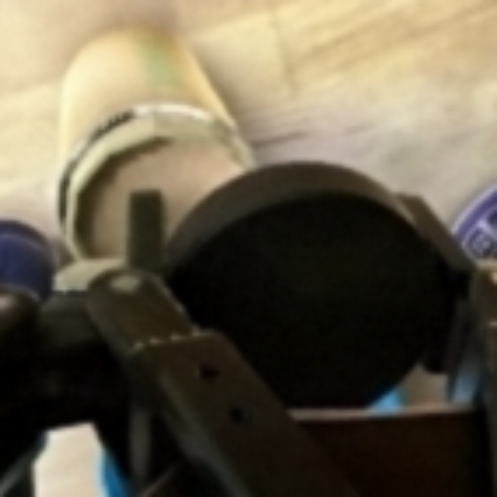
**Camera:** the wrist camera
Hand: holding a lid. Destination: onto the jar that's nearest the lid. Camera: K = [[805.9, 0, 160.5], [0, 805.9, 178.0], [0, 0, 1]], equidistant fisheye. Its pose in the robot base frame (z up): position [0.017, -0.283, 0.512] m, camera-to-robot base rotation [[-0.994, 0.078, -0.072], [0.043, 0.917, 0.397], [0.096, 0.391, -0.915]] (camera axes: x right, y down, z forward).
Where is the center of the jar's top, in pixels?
(166, 225)

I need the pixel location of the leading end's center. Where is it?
(292, 285)

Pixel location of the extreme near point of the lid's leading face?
(255, 166)

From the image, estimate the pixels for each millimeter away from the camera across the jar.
4.1

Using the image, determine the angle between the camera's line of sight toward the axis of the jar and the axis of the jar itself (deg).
27

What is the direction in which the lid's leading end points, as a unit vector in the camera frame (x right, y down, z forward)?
[-0.02, -0.40, 0.92]

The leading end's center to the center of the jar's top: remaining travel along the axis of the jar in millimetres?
31 mm

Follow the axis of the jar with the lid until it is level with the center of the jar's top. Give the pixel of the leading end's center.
(258, 212)

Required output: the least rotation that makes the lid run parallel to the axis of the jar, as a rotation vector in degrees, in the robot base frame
[0, -4, 0]

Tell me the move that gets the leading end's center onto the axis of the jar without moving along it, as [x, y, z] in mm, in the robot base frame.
[20.1, 1.3, 0.0]

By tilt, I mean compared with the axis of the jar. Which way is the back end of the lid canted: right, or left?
It's canted left.

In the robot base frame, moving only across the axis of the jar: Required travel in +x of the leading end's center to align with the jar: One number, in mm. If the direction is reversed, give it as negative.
20

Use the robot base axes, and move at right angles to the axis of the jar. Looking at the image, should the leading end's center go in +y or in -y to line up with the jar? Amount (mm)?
1 mm +y

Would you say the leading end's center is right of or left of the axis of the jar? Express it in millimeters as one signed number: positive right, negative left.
20

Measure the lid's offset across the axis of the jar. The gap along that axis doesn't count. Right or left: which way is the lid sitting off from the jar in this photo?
right
